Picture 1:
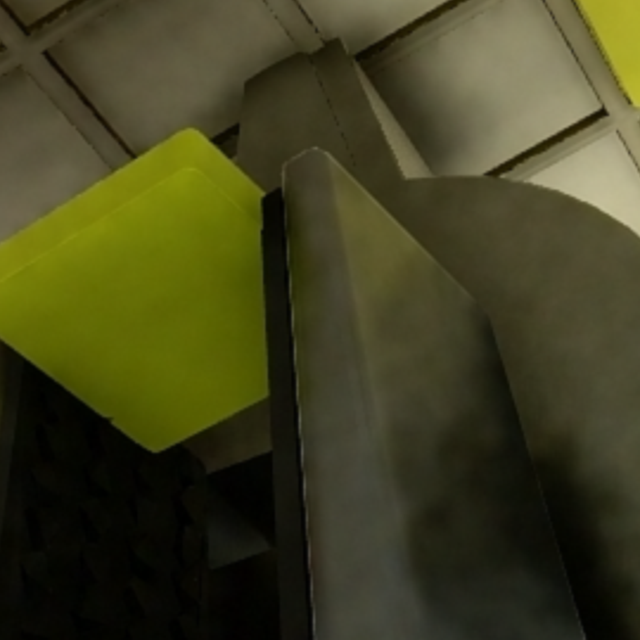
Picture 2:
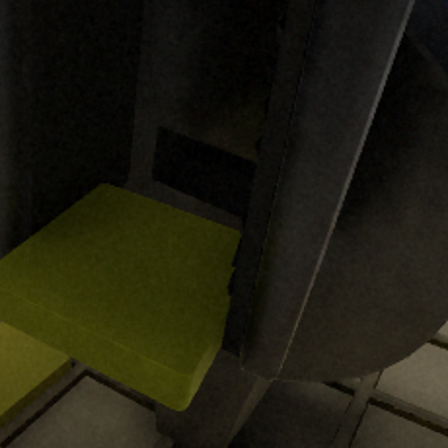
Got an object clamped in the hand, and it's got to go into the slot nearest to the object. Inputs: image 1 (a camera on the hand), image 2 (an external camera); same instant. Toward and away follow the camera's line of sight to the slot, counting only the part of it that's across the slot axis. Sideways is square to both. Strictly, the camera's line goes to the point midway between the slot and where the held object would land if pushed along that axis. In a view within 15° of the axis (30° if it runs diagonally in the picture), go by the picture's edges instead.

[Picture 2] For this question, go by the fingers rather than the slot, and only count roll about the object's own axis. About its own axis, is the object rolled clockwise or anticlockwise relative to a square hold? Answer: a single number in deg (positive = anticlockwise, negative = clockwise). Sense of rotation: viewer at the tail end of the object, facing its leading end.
-0.1
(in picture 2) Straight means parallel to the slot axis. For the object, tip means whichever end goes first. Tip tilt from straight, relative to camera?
4.0° away from the camera.
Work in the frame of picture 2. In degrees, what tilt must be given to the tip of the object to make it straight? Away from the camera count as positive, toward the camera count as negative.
-4.0°
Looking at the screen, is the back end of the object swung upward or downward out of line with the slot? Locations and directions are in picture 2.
downward
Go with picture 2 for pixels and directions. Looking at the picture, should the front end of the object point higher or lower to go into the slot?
lower
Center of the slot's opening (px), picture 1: (347, 471)
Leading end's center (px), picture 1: (261, 377)
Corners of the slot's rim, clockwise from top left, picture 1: (204, 475), (486, 370), (510, 466), (208, 570)
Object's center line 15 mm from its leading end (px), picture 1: (152, 285)
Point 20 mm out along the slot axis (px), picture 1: (243, 352)
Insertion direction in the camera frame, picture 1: [0.52, 0.69, 0.51]
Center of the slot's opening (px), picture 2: (230, 183)
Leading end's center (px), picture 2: (178, 223)
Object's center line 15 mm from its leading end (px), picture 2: (124, 285)
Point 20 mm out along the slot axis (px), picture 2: (158, 232)
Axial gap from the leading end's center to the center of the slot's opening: 16 mm
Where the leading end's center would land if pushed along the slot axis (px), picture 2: (232, 186)
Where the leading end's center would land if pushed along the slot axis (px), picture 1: (342, 469)
